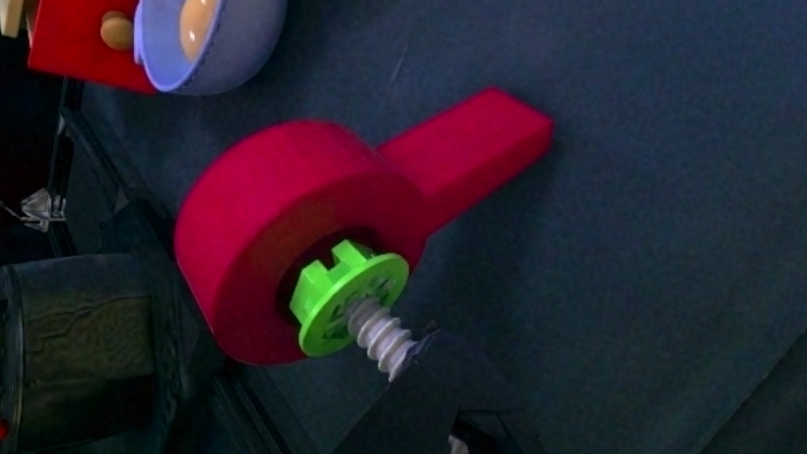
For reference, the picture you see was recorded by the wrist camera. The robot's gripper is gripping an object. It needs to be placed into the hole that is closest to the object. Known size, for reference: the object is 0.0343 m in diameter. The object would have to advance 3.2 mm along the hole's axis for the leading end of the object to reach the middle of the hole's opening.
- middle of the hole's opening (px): [335, 278]
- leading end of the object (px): [330, 275]
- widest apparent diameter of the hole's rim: 133 px
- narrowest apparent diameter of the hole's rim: 73 px
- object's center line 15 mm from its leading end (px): [364, 315]
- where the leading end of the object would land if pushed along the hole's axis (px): [324, 267]

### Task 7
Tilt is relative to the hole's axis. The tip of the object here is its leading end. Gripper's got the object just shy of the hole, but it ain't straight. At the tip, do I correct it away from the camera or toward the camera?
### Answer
Away

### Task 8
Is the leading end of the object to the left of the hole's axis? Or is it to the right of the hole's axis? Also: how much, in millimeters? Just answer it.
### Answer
0.6 mm left

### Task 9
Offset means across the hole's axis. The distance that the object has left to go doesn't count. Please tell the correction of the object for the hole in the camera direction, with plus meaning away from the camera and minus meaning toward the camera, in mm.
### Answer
+7.6 mm

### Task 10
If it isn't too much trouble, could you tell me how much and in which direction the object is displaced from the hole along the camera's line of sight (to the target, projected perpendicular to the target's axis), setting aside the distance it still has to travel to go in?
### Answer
7.6 mm toward the camera
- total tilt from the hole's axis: 8°
